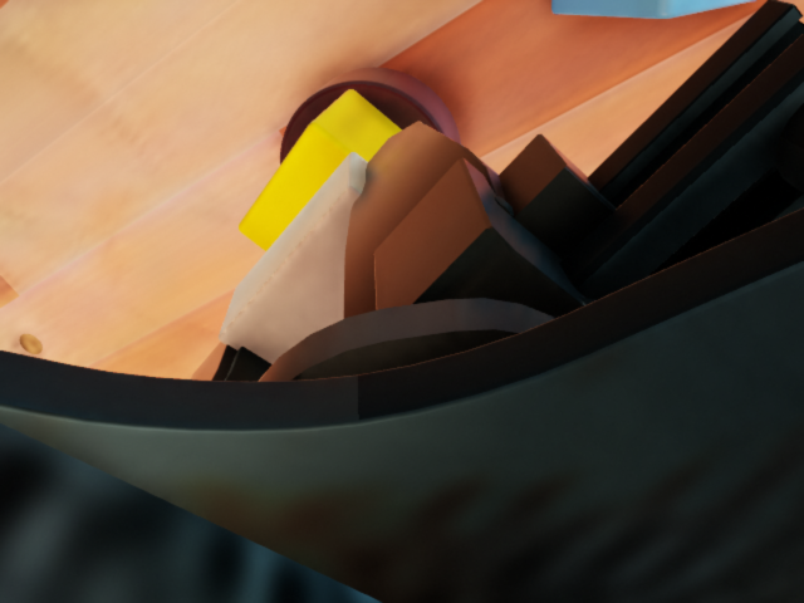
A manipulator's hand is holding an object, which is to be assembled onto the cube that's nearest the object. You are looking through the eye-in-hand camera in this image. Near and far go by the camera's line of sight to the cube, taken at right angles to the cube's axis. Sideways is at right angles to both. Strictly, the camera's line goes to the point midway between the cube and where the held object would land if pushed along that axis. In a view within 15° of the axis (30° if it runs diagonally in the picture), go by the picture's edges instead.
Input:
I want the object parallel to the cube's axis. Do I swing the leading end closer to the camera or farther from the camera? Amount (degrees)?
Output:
7 deg closer
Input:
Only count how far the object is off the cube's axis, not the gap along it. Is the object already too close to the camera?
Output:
Yes
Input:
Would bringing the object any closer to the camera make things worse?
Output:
Yes
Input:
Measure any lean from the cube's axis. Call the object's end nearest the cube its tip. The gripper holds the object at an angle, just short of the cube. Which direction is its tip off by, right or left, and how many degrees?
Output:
Left, 11 degrees
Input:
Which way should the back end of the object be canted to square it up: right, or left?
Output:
It should be canted left.
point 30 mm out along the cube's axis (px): [276, 304]
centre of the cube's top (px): [330, 225]
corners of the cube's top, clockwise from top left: [310, 119], [435, 221], [348, 316], [233, 230]
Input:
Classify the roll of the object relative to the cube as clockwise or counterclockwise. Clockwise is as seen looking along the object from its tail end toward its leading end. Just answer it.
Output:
clockwise
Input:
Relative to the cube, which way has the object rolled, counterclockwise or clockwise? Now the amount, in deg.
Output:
3 deg clockwise
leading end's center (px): [366, 278]
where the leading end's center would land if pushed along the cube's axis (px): [398, 213]
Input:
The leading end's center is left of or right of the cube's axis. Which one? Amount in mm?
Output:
9.6 mm right
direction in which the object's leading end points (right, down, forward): [-0.05, -0.50, 0.87]
